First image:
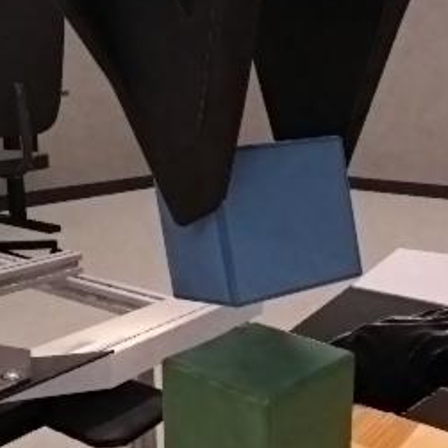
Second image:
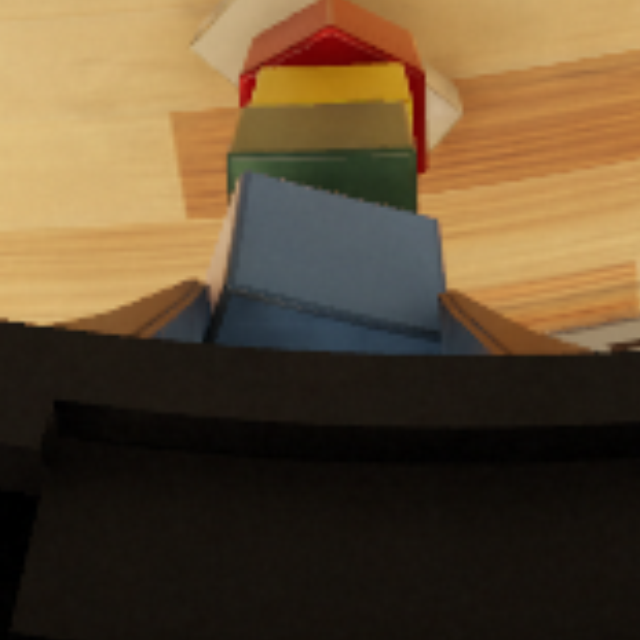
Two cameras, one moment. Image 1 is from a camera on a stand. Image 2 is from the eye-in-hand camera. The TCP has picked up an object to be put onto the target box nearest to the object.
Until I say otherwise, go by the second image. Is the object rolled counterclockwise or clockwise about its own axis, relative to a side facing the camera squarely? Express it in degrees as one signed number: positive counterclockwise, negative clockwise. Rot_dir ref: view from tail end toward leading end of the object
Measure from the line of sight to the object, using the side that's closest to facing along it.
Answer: -14

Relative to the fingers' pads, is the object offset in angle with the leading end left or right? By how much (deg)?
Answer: 0°

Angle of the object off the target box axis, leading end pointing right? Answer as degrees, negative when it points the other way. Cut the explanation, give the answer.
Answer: 0

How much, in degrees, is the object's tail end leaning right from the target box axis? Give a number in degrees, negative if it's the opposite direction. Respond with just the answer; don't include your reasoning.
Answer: 0

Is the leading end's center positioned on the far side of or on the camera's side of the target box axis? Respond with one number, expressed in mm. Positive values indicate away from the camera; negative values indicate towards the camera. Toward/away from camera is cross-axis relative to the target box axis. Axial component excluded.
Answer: 0.5

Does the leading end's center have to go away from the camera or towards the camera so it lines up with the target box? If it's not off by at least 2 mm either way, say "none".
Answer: none

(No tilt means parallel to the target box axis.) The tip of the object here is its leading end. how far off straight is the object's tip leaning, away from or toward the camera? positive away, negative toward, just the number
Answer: -14°

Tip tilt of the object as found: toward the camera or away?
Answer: As found, the tip is tilted 14° toward the camera.

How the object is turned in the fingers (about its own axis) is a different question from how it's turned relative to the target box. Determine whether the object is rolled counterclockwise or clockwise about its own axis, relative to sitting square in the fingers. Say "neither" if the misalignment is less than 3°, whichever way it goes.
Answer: clockwise

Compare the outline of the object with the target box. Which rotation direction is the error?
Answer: Clockwise

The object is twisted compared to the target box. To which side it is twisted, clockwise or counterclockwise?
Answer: Clockwise
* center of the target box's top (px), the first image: (260,354)
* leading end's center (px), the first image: (264,288)
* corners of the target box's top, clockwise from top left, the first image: (160,357), (256,319), (357,351), (266,402)
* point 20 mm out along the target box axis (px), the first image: (260,260)
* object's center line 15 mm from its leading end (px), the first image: (252,215)
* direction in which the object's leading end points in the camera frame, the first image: [0.16, 0.99, 0.05]
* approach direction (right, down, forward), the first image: [-0.01, 0.97, 0.22]
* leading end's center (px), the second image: (311,273)
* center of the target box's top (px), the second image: (323,236)
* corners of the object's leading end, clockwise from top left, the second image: (242,165), (442,216), (374,367), (188,322)
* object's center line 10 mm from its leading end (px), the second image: (309,315)
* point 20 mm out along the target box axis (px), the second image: (322,287)
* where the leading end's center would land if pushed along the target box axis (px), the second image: (313,239)
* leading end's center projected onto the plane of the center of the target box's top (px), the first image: (264,351)

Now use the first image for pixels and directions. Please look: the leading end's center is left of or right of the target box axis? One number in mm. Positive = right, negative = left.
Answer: 0.7

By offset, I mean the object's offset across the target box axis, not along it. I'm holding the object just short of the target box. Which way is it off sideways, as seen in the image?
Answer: Right.

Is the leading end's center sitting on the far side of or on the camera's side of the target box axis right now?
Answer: far side

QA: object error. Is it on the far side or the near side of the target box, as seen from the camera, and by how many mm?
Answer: Far side, 1.5 mm
